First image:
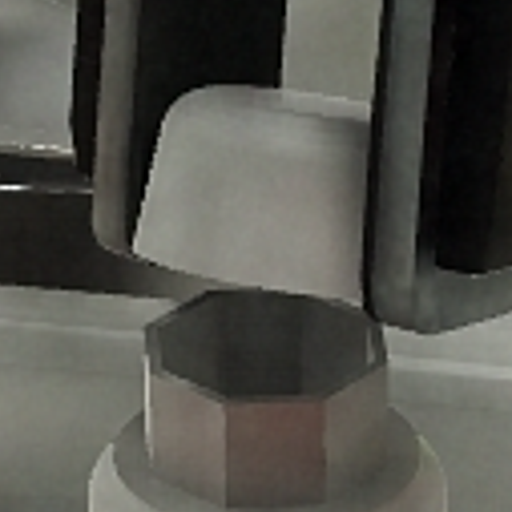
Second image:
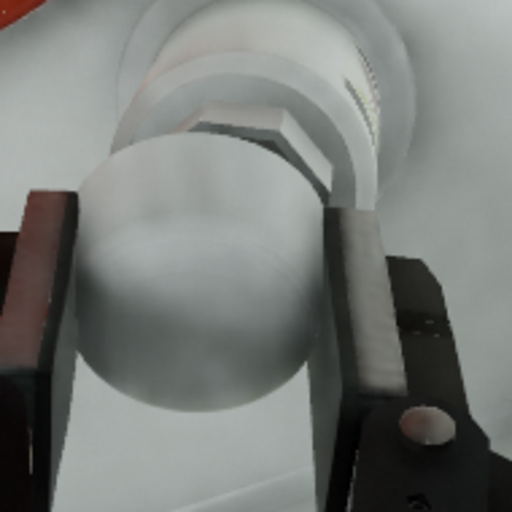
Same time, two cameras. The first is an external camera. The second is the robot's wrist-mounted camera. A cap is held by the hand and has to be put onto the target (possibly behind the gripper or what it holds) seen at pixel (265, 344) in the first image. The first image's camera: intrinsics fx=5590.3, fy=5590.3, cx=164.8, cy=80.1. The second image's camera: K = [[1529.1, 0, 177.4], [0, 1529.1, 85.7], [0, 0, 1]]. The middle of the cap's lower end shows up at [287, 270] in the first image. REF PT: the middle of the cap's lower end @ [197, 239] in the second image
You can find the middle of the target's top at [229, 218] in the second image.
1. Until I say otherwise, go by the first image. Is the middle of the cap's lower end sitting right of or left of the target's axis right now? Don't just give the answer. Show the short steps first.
Leading end at [287, 270], target at [265, 344]
Gap along the axis ≈ 9.6 mm
Pushed straight on, it lands at [288, 353]
Its miss has a component of 23.6 px right
Scale that way ≈ 9.72 px/mm
Offset = 23.6 / 9.72 = 2.4 mm
Answer: right
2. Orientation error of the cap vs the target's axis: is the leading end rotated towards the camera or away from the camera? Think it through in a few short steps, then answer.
If it were straight, the cap would be seen about 62° from end-on
It's seen about 82° from end-on
Its tail end leans 82 - 62 = 20° away from the camera, so its leading end points towards the camera
Answer: towards
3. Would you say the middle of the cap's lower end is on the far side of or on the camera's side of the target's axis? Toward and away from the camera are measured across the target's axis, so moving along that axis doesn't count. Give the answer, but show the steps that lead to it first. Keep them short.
The first image: leading end at [287, 270], target at [265, 344]
The second image: leading end at [197, 239], target at [229, 218]
Let g be the gap along the axis, d the offset away from the first image's camera, and s the offset to the right in the first image
s ≈ 2.4 mm
In the first image it looks 7.5 mm out along the axis: 0.88 g + 0.48 d = 7.5
In the second image it looks -3.1 mm across the axis (right is positive): 0.78 d - 0.63 s = -3.1
Solving: g = 9.6 mm, d = -2.0 mm
Answer: camera's side
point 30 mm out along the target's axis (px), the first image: [261, 82]
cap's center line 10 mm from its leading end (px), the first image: [302, 174]
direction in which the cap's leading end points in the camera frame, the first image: [-0.14, 0.98, 0.10]
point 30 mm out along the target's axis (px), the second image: [205, 301]
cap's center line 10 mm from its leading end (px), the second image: [194, 294]
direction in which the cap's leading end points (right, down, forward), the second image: [0.04, -0.56, 0.83]
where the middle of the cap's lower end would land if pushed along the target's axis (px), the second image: [205, 215]
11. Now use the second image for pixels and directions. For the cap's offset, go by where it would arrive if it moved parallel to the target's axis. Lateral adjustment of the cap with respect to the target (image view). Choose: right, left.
Right
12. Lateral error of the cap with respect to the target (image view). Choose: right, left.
Left
